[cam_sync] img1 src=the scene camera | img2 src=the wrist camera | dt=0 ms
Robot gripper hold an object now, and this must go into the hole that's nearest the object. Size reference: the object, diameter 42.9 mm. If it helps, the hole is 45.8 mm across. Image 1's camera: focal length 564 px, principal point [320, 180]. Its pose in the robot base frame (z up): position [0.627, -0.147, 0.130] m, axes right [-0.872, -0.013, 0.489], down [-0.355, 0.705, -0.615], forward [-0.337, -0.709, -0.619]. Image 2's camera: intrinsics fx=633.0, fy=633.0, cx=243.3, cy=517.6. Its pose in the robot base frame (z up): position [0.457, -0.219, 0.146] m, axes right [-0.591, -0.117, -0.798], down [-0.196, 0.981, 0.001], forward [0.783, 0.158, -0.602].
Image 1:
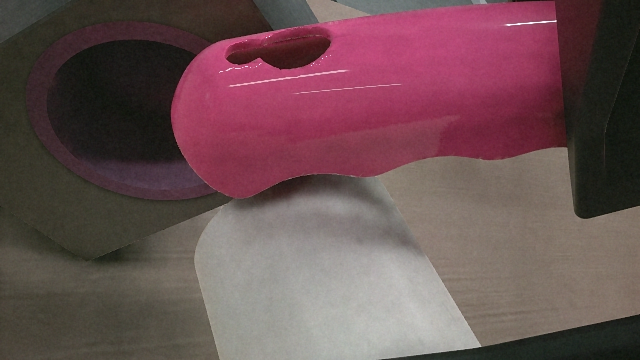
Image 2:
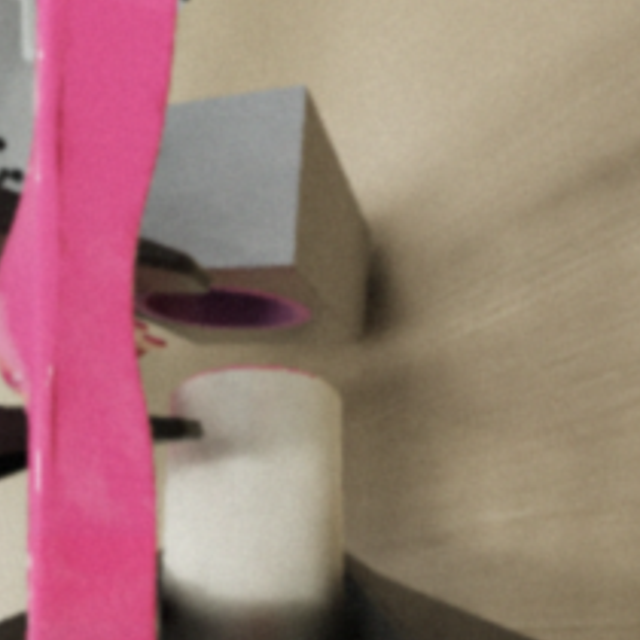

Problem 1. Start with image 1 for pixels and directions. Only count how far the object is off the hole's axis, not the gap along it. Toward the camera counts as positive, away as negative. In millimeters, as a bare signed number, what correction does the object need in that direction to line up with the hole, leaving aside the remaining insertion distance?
1.7
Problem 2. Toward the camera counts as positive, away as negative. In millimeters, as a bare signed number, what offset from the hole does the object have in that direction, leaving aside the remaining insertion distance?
-1.7
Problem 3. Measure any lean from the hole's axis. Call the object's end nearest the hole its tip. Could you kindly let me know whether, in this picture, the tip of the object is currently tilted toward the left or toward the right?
The tip is tilted toward the left.
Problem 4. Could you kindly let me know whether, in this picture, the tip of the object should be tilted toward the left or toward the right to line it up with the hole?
The tip should be tilted toward the right.
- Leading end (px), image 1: [294, 234]
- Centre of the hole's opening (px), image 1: [152, 124]
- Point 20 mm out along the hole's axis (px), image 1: [139, 187]
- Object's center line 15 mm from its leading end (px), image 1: [319, 292]
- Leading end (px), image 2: [254, 399]
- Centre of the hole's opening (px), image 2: [220, 310]
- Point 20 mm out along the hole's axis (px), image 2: [216, 378]
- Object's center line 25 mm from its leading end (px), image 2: [253, 494]
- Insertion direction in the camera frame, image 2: [0.07, -0.99, -0.09]
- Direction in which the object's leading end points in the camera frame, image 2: [0.02, -0.98, 0.20]
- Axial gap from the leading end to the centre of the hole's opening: 28.4 mm
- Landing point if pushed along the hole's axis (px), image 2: [262, 284]
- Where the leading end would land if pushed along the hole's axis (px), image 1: [290, 141]
